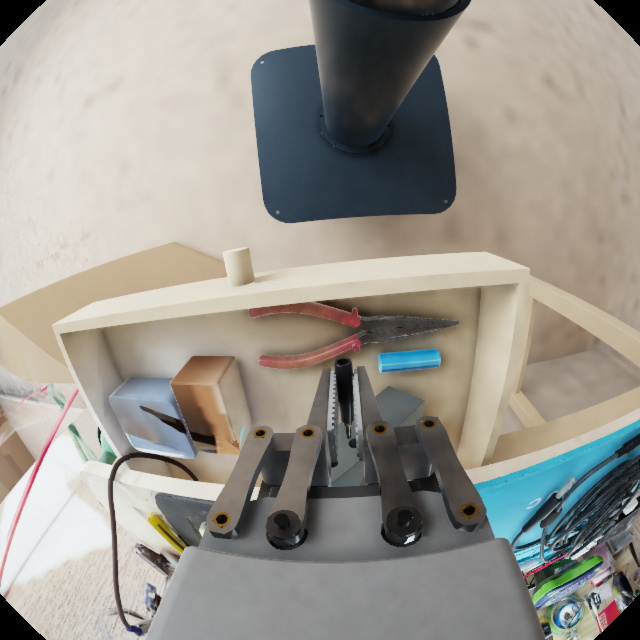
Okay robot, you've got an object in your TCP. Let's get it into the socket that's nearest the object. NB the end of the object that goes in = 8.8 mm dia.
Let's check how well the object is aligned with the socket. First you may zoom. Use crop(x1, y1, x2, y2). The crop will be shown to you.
crop(310, 380, 410, 480)
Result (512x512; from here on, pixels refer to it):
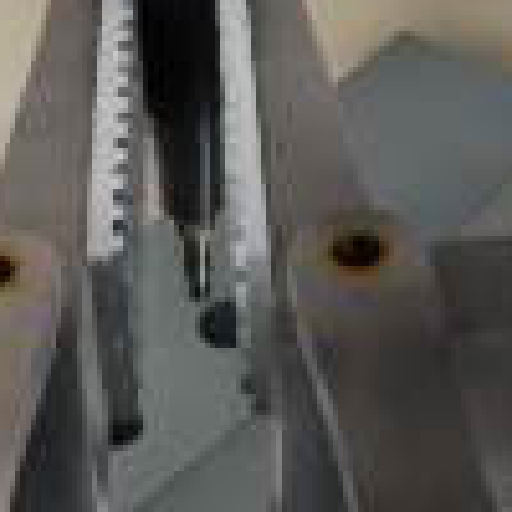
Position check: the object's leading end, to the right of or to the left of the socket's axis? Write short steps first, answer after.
Leading end at (200, 299), socket at (232, 323)
Gap along the axis ≈ 2.2 mm
Pushed straight in, it lands at (201, 310)
Its miss has a component of 30.4 px to the left
Scale that way ≈ 7.54 px/mm
Offset = 30.4 / 7.54 = 4.0 mm
=> left
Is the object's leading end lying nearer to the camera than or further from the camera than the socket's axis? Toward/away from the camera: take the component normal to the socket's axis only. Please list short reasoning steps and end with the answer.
Leading end at (200, 299), socket at (232, 323)
Gap along the axis ≈ 2.2 mm
Pushed straight in, it lands at (201, 310)
Its miss has a component of 15.6 px further from the camera
Scale that way ≈ 5.24 px/mm
Offset = 15.6 / 5.24 = 3.0 mm
=> further
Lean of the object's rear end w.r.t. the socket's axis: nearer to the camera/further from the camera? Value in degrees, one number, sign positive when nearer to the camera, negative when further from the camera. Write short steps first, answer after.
Leading end at (200, 299)
30 mm back along its center line: (187, 128)
If it were straight, that would be at (185, 127)
The difference has a component of 1.3 px nearer to the camera
At about 5.06 px/mm, that's 1.3 / 5.06 = 0.3 mm
Its rear end leans asin(0.3 / 30) = 1° that way, so its leading end points further from the camera
=> 1
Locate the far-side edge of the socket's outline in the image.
(230, 299)
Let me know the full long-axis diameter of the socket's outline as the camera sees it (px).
72 px
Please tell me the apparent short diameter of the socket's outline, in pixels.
50 px
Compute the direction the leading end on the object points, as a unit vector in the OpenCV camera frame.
[0.11, 0.92, 0.37]
